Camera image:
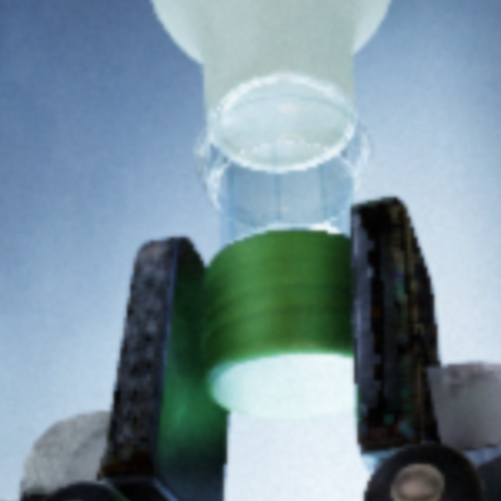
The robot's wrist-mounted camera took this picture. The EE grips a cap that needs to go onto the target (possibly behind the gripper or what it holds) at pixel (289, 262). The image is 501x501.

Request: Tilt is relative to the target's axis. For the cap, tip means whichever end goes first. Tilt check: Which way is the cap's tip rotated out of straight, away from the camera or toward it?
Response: The tip is rotated 3.6° toward the camera.

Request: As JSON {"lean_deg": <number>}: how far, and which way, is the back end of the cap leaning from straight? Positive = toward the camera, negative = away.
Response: {"lean_deg": -3.6}

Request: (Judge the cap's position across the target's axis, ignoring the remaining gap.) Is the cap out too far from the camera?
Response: No

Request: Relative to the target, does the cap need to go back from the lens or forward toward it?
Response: Back from the lens, 2.4 mm.
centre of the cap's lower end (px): (293, 274)
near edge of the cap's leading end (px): (290, 225)
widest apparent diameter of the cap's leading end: 183 px
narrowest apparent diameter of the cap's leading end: 91 px
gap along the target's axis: 3.7 mm
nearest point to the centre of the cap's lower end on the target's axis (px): (291, 284)
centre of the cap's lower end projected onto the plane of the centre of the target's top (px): (292, 253)
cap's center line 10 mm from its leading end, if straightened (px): (297, 335)
